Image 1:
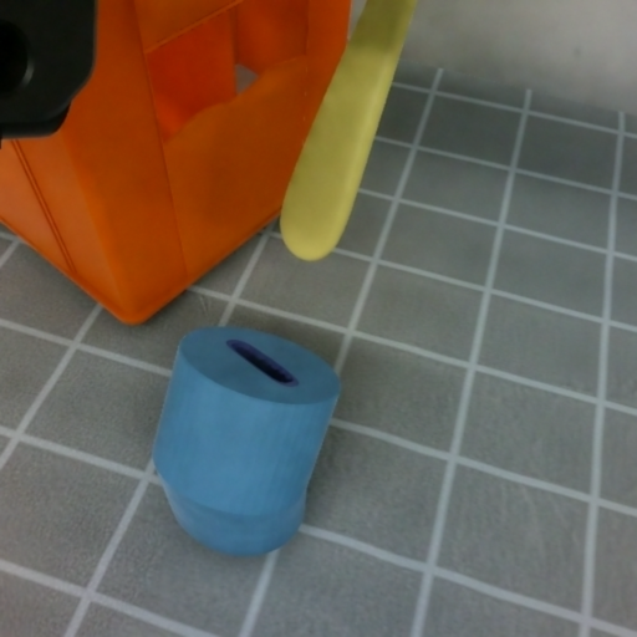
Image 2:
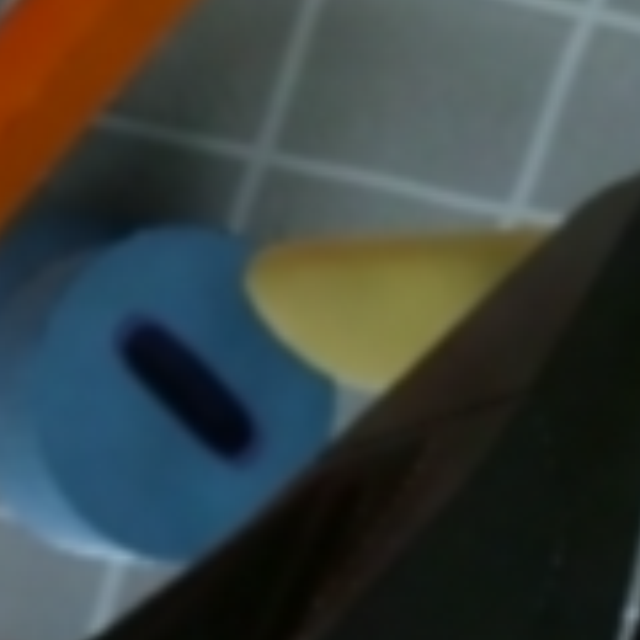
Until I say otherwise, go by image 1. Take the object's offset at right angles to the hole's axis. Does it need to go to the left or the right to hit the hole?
left

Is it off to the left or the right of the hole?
right

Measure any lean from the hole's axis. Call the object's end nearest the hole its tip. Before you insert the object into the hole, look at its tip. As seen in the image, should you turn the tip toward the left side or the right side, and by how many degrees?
The right side, 3 degrees

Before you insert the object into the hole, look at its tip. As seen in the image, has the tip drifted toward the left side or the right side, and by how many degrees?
The left side, 3 degrees

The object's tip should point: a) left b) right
b

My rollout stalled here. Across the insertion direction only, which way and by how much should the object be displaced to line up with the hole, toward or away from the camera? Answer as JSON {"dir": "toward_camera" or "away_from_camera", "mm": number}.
{"dir": "toward_camera", "mm": 7}

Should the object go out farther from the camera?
No

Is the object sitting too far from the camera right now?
Yes
